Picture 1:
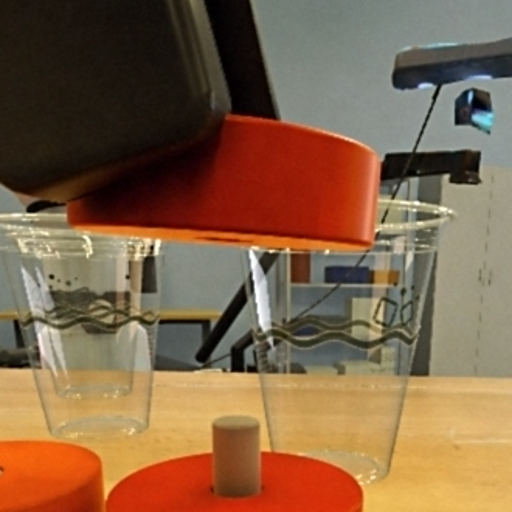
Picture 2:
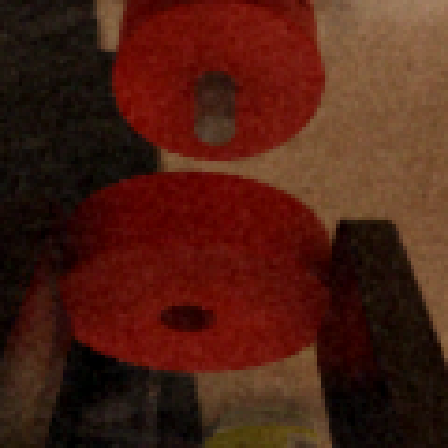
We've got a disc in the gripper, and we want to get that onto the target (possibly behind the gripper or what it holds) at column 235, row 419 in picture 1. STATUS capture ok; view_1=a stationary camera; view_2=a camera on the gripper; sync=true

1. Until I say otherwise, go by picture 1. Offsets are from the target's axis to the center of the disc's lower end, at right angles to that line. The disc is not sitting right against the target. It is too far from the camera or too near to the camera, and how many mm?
Too near to the camera, by 3 mm.
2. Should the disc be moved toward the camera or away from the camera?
away from the camera
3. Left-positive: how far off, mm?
1 mm
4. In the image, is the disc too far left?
Yes
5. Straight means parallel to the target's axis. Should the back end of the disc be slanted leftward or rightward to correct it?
It should be slanted leftward.
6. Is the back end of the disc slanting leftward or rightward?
It slants rightward.
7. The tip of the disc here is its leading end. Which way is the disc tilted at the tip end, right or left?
Left
